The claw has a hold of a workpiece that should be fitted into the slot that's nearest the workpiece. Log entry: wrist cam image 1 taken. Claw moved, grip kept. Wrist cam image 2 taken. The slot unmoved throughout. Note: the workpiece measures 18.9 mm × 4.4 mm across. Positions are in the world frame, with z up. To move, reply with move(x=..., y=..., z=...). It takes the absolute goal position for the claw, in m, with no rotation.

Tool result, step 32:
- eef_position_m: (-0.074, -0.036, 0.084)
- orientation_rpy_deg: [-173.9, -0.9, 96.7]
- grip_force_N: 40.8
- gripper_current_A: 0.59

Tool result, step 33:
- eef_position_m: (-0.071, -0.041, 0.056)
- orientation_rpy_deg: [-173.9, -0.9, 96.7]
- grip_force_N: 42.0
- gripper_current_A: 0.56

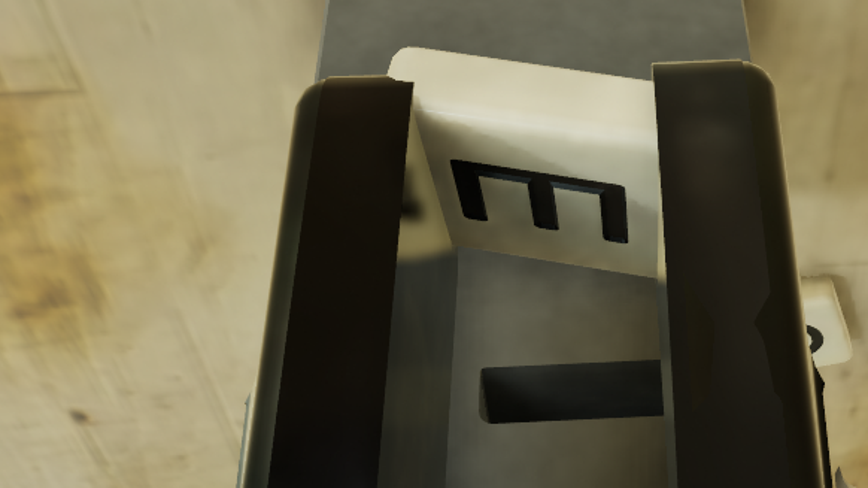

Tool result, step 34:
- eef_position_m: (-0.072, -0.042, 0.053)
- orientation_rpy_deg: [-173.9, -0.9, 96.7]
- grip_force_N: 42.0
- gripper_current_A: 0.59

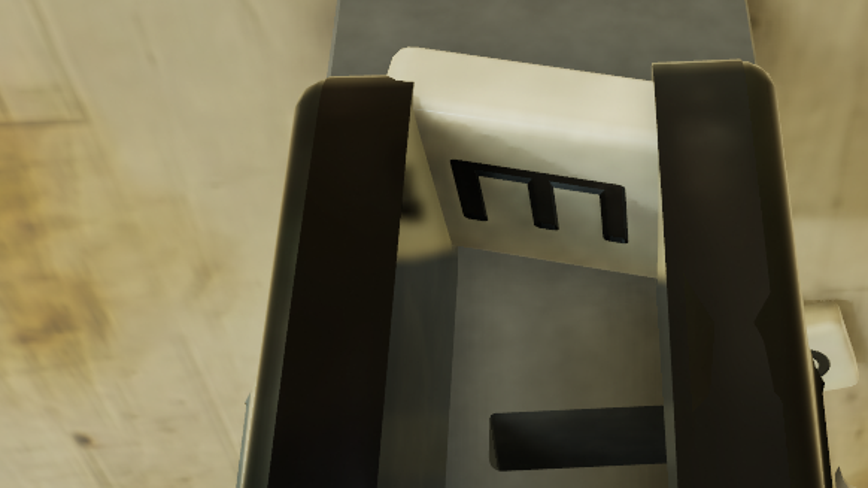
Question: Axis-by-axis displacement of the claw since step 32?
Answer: (0.002, -0.006, -0.031)
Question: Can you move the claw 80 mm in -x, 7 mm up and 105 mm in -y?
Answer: move(x=-0.152, y=-0.147, z=0.060)
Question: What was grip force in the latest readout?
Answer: 42.0 N
